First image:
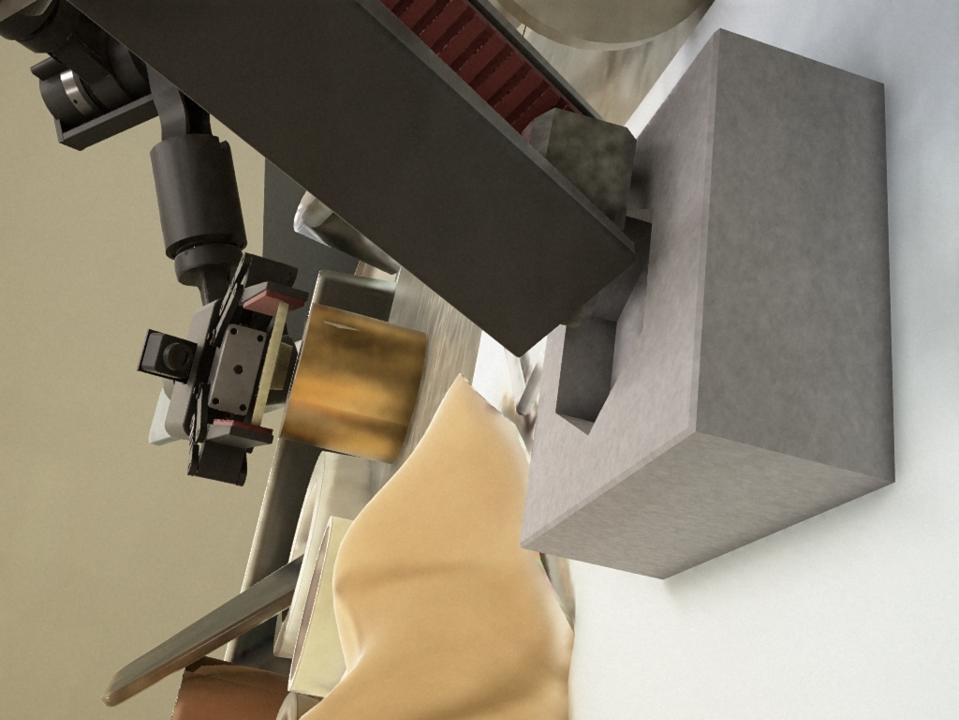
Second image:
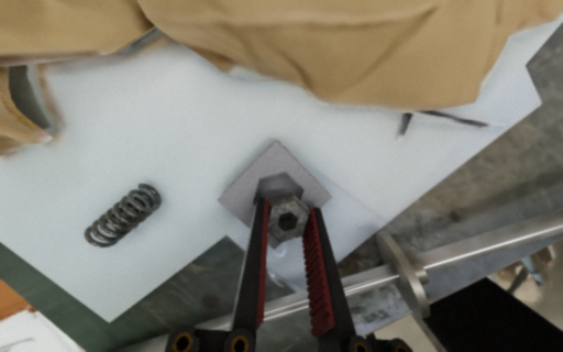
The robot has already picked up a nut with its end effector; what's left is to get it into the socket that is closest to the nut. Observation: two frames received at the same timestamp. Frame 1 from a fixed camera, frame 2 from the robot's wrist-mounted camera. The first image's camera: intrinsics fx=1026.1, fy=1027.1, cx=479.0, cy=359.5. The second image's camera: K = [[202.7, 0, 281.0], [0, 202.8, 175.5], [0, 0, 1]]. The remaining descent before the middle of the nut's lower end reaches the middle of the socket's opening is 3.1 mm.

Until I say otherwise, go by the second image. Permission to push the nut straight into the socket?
No. Swing the nut's rear end 6° left, pivoting on its leading end. Move the nut 3.2 mm left and 12.4 mm towards the camera. Then guide it straight in.
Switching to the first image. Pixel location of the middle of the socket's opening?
[600, 317]
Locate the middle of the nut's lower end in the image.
[602, 233]
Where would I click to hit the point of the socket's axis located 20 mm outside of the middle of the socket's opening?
[479, 284]
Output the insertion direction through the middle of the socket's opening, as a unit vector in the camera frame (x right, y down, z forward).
[0.95, 0.25, 0.19]
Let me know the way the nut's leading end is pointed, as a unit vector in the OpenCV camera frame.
[0.97, 0.24, 0.09]
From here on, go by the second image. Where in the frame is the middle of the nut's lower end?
[284, 213]
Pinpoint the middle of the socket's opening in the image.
[278, 196]
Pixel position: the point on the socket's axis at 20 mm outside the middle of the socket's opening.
[279, 207]
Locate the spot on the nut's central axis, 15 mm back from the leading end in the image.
[287, 221]
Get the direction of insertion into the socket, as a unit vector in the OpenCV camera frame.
[-0.04, -0.24, 0.97]
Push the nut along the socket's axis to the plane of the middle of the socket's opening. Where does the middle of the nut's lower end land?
[284, 211]
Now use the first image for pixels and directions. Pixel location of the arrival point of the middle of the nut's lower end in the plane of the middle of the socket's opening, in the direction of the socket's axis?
[620, 238]
